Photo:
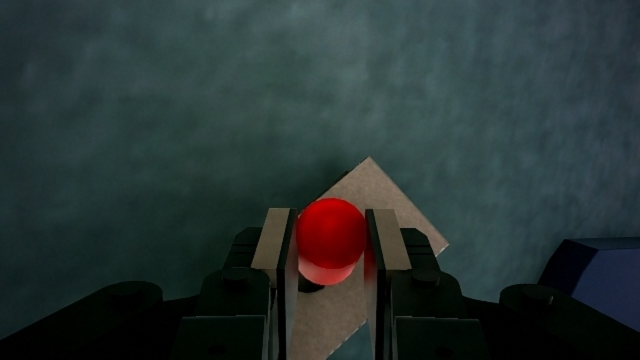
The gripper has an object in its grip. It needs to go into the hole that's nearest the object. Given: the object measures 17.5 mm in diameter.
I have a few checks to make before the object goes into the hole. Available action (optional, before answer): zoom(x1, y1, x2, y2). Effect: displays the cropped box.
zoom(250, 200, 380, 330)
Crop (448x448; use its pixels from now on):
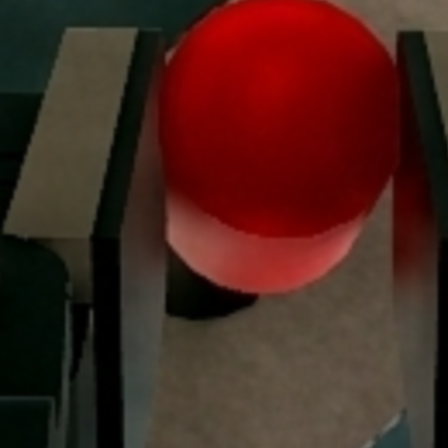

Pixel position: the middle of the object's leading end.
[259, 188]

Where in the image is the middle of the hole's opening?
[198, 219]

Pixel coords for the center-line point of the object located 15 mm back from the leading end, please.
[271, 150]

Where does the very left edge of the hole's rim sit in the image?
[98, 218]

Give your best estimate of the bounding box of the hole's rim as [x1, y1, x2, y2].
[99, 122, 296, 319]

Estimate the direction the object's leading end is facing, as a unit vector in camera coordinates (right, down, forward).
[-0.05, 0.30, 0.95]

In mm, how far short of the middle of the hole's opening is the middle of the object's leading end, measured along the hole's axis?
Unclear when looking along the axis: about 20 to 41 mm. A side view would settle it.

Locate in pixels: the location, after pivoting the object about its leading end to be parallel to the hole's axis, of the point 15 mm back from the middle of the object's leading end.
[283, 156]

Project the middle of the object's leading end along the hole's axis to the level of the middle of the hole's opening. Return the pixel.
[228, 230]

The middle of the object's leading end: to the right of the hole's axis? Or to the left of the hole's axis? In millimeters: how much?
2.8 mm right

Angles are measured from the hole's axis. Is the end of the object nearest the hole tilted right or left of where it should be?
right

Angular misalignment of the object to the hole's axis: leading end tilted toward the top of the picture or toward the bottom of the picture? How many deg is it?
1.5 degrees down

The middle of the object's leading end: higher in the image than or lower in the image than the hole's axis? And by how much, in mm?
0.9 mm lower

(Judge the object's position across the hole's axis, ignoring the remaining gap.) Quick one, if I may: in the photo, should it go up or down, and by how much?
Up, 0.9 mm
